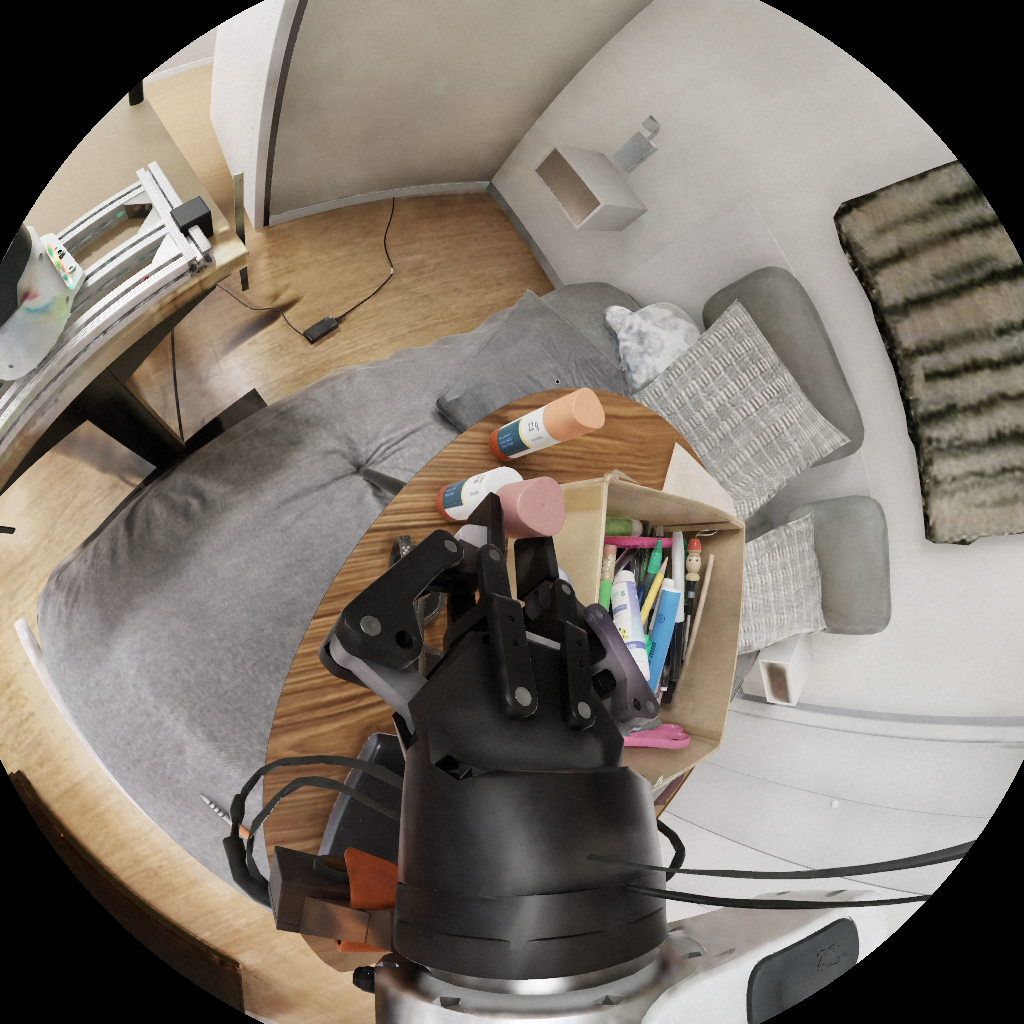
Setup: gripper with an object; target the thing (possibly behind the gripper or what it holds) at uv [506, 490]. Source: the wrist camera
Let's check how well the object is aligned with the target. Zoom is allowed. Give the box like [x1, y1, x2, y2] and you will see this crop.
[450, 450, 610, 610]
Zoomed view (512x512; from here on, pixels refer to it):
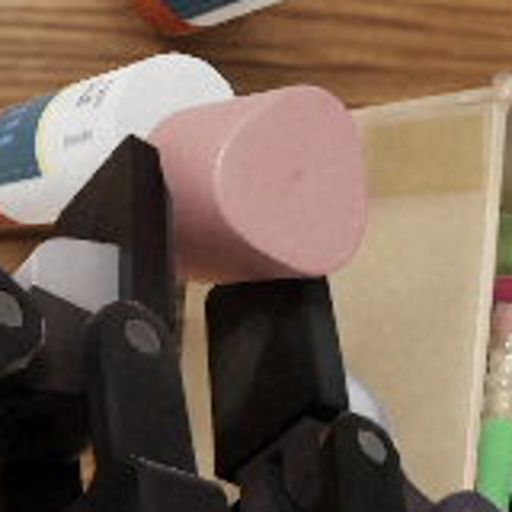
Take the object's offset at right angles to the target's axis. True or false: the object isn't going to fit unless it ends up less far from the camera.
False
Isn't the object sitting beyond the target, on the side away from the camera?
No
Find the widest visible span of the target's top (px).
152 px
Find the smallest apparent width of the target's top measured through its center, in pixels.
128 px
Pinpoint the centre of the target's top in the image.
(181, 128)
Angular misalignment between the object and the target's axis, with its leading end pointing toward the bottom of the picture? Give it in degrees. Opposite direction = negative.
0
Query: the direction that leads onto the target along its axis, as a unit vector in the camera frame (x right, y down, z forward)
[-0.53, 0.07, 0.85]
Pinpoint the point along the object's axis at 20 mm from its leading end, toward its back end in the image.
(283, 183)
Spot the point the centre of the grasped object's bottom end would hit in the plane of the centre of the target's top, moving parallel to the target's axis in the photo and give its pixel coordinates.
(130, 205)
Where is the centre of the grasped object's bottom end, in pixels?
(208, 194)
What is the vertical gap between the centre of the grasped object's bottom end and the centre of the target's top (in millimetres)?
25.0 mm
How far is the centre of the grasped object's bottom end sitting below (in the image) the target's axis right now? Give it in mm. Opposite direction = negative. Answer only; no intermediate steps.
11.5
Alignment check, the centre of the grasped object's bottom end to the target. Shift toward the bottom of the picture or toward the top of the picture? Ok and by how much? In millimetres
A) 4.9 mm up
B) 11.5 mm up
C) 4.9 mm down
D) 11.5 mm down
B
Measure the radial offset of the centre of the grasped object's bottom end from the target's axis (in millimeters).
17.3 mm
